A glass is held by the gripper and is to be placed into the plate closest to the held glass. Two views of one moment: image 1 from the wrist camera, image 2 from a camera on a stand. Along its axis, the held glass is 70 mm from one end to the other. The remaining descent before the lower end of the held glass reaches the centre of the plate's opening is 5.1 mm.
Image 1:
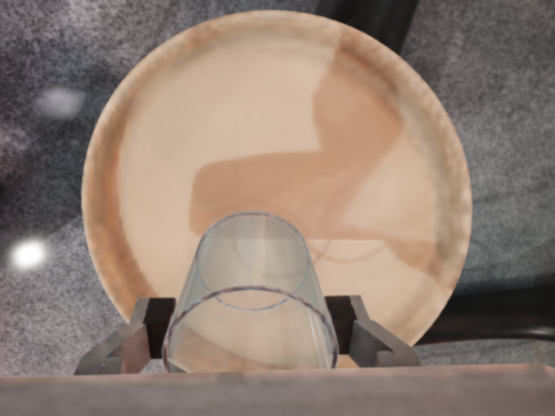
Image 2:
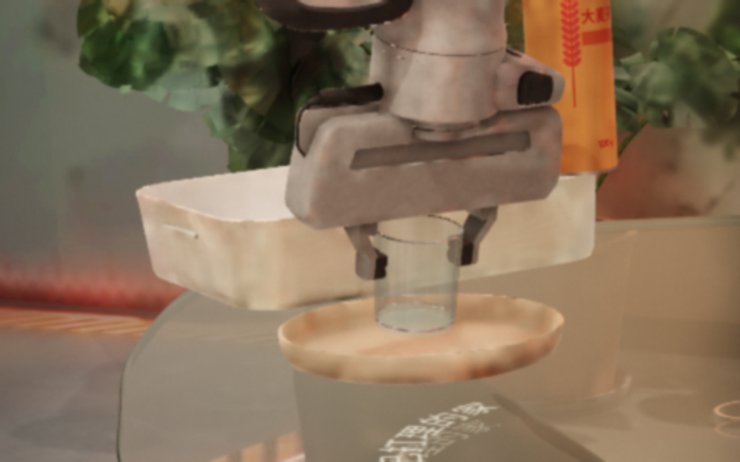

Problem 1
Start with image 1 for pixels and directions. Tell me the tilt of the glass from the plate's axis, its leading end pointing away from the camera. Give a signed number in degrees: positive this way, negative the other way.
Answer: -10
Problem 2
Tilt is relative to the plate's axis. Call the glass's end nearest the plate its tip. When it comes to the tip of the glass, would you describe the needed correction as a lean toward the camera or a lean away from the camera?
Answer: Away
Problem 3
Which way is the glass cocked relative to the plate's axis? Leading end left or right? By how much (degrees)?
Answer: 1 deg right
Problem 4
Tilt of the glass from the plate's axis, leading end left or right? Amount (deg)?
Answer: 1 deg right
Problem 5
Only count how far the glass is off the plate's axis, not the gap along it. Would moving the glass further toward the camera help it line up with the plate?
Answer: Yes
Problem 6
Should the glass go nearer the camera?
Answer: Yes
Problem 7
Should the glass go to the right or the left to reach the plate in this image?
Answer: The right
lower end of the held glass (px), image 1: x=252, y=259
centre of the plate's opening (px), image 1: x=281, y=225
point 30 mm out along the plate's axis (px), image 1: x=285, y=243
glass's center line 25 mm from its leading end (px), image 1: x=252, y=287
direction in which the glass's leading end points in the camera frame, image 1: [-0.04, -0.40, 0.92]
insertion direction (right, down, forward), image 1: [-0.05, -0.24, 0.97]
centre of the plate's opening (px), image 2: x=419, y=323
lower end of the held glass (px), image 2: x=414, y=323
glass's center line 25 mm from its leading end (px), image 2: x=415, y=289
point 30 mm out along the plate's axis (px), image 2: x=417, y=281
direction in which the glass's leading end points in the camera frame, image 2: [-0.03, 0.95, 0.32]
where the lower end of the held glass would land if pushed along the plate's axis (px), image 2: x=415, y=330
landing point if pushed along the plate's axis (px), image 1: x=252, y=255
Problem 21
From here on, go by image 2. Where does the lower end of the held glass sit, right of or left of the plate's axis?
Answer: left
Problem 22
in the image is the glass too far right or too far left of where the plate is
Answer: too far left
